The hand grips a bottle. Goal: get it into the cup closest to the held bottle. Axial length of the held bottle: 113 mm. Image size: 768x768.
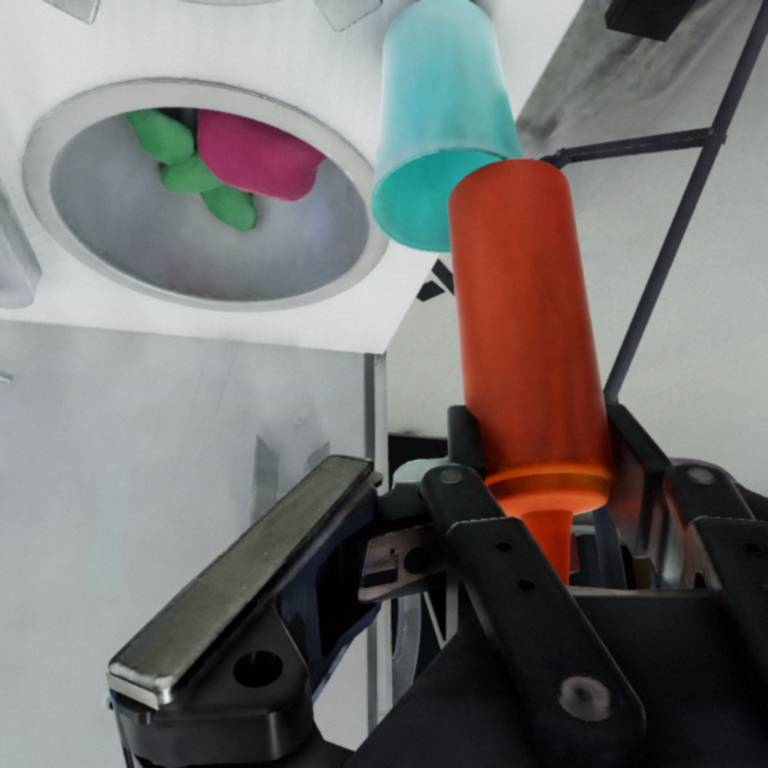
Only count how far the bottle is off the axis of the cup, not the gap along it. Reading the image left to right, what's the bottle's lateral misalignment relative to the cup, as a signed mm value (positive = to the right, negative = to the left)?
+16.8 mm
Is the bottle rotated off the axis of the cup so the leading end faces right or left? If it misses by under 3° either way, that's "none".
none
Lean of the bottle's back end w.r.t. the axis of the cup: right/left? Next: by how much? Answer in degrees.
right, 0.2°
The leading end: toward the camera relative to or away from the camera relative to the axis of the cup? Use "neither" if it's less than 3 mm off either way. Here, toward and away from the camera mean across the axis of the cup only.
neither
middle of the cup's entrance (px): [450, 206]
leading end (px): [507, 198]
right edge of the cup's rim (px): [529, 195]
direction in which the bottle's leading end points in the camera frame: [-0.02, -0.92, 0.39]
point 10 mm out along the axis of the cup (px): [452, 234]
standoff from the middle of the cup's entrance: 0.4 mm
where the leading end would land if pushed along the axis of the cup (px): [507, 197]
